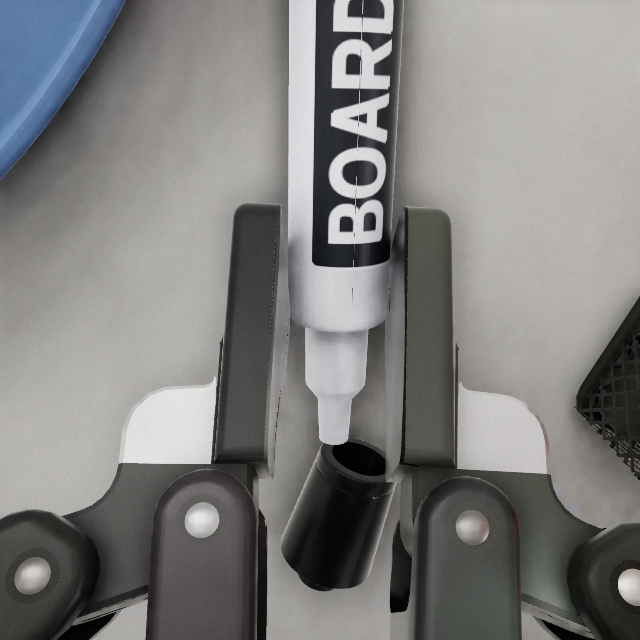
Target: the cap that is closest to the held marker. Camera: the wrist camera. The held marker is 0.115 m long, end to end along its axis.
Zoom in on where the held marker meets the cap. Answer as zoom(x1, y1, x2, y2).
zoom(250, 270, 490, 510)
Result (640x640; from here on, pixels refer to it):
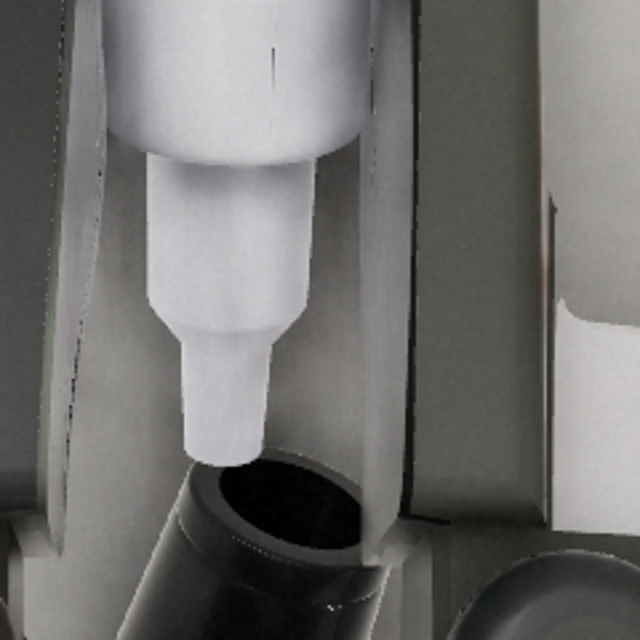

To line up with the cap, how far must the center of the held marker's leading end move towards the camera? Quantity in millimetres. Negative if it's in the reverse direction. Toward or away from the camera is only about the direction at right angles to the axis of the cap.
-4

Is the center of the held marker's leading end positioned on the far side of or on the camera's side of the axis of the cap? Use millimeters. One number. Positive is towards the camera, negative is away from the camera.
4
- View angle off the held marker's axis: 61°
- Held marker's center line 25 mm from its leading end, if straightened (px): x=337, y=125
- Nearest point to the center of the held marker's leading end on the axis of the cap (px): x=308, y=463
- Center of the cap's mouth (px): x=294, y=502

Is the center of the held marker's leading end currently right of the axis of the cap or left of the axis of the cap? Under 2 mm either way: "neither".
Left

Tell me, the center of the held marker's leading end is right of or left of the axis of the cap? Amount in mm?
Left, 6 mm

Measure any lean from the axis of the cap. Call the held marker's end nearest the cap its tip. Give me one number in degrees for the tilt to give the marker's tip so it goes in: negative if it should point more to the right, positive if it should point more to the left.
+15°
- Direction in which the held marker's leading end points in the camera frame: [-0.02, 0.94, 0.33]
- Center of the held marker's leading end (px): x=222, y=460
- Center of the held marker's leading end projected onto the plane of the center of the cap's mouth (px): x=208, y=500
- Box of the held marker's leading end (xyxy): [184, 441, 261, 479]
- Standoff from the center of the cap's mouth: 3 mm
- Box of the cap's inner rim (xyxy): [219, 458, 367, 550]
